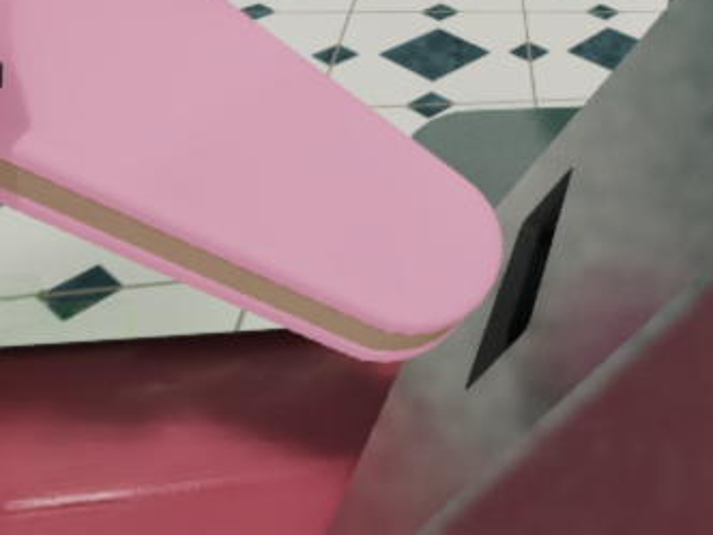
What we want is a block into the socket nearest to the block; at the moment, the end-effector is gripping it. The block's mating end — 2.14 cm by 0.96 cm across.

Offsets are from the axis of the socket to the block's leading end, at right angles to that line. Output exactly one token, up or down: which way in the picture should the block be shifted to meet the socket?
up
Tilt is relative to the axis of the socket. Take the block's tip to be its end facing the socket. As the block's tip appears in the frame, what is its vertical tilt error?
Tip tilted down
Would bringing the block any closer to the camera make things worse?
Yes
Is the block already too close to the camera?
Yes
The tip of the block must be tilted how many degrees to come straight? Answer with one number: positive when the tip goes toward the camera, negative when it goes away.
-4°
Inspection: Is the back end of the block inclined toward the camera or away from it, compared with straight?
The back end is inclined 4° away from the camera.
